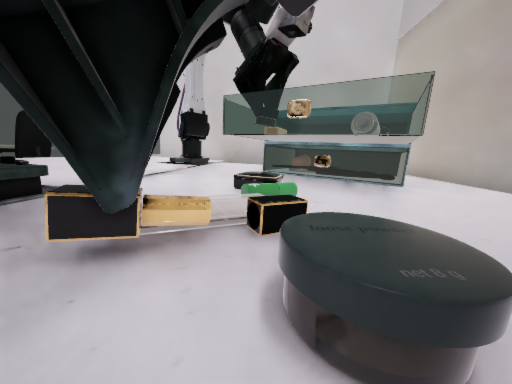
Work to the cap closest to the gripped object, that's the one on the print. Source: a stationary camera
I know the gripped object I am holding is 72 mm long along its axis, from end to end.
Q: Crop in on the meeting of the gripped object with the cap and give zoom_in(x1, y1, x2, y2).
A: zoom_in(70, 80, 300, 310)
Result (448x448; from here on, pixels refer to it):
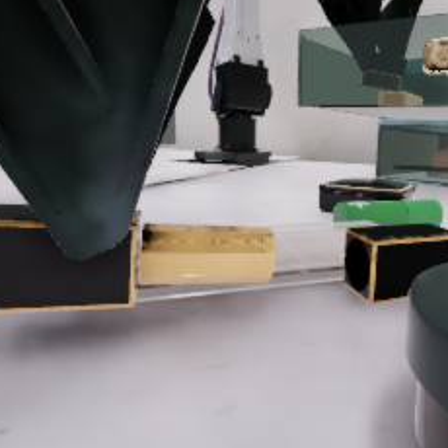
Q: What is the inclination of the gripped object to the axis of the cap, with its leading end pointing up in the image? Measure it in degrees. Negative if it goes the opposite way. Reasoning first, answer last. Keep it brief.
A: Leading end at (268, 254)
50 mm back along its center line: (79, 253)
If it were straight, that would be at (78, 269)
The difference has a component of 16.1 px up in the image
At about 3.82 px/mm, that's 16.1 / 3.82 = 4.2 mm
Its rear end leans asin(4.2 / 50) = 5° that way, so its leading end points down in the image
Answer: -5
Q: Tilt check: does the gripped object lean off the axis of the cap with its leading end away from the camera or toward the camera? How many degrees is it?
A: Toward, 1 degree
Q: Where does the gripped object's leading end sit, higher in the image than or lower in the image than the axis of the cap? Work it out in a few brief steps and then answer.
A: Leading end at (268, 254), cap at (357, 264)
Gap along the axis ≈ 31.1 mm
Pushed straight in, it lands at (356, 247)
Its miss has a component of 17.4 px up in the image
Scale that way ≈ 2.85 px/mm
Offset = 17.4 / 2.85 = 6.1 mm
Answer: Higher
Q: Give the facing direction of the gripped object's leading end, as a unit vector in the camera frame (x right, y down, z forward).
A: [0.90, 0.04, 0.44]
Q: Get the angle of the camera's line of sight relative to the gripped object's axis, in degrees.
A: 77 degrees
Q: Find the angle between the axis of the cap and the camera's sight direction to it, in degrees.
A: 63 degrees
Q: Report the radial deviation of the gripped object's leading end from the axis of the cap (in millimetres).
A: 6.1 mm
